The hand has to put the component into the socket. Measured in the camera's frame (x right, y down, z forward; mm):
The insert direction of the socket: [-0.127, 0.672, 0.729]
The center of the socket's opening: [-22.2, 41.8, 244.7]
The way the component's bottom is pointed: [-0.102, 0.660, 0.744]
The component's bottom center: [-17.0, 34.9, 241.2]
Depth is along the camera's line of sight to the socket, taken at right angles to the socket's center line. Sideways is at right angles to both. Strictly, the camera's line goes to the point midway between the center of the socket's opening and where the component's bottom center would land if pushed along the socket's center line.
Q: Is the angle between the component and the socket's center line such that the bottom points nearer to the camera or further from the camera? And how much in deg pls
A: 1 deg further

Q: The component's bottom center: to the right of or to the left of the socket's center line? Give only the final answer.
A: Right

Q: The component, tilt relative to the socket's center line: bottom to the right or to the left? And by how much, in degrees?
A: 1 deg right

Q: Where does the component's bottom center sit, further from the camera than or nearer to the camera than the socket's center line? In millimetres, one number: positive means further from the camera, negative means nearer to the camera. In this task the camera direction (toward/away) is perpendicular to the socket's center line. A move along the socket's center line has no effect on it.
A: 2.9
